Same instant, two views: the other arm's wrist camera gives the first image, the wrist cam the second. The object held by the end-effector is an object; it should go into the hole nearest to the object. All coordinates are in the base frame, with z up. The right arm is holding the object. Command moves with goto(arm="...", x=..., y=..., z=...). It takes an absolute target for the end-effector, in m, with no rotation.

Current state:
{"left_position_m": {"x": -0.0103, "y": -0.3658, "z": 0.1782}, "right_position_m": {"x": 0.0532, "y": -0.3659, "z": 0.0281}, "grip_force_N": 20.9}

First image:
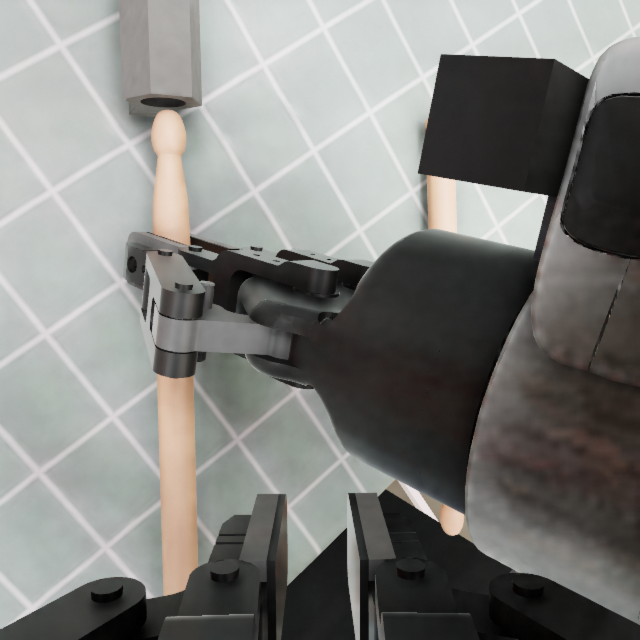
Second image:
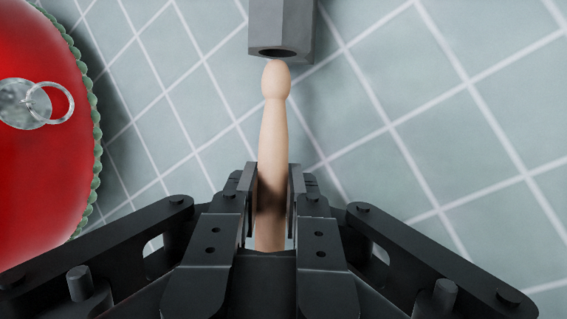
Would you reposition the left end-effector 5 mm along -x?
goto(arm="left", x=-0.0153, y=-0.3658, z=0.1782)
